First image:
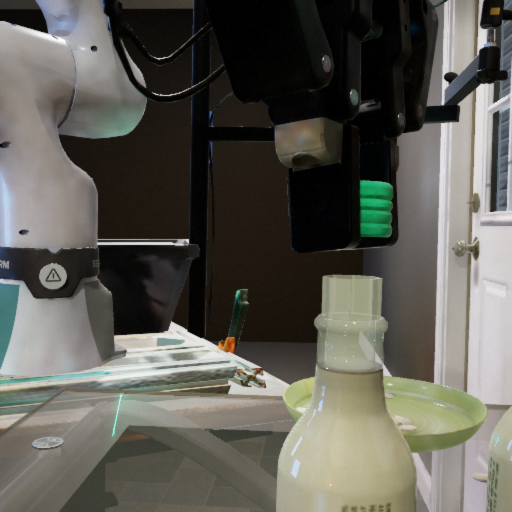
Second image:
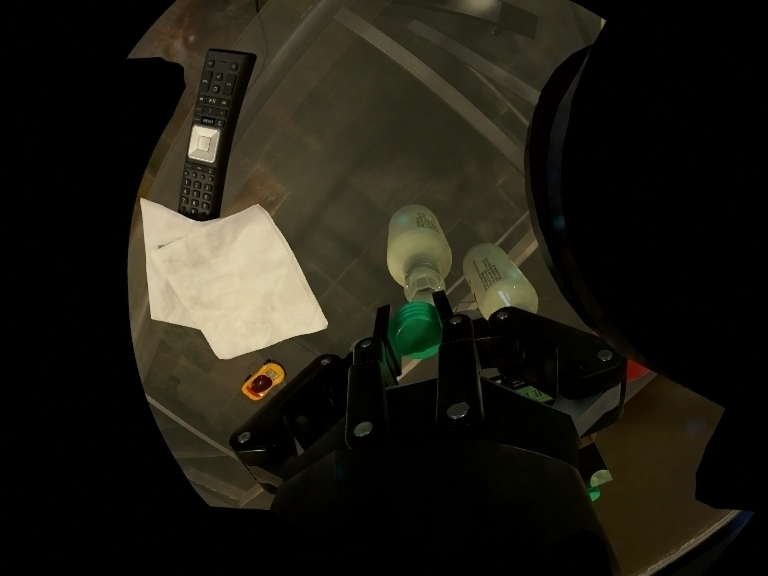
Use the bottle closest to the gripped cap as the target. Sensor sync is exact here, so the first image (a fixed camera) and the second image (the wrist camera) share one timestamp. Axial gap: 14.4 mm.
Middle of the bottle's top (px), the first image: (352, 277)
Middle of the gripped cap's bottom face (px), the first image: (352, 235)
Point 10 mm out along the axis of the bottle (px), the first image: (353, 248)
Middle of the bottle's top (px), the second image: (426, 301)
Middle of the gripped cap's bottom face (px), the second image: (417, 321)
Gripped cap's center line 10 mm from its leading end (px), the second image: (418, 331)
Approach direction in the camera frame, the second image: [0.03, -0.42, 0.91]
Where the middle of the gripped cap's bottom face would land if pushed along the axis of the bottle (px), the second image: (416, 308)
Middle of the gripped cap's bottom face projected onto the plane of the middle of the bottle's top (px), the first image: (350, 278)
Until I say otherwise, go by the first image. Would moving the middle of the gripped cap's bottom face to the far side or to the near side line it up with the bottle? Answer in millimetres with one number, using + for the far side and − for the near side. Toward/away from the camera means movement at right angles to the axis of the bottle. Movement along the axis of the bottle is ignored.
7.5
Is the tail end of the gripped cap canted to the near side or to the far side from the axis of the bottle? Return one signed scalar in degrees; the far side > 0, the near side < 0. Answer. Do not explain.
0
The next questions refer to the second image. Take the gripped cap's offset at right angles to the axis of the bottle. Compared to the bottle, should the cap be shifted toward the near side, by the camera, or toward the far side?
Toward the near side, 3.8 mm.
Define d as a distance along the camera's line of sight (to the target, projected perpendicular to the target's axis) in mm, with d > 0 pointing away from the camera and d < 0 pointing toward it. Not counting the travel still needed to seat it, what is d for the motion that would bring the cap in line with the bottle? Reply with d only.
-3.8
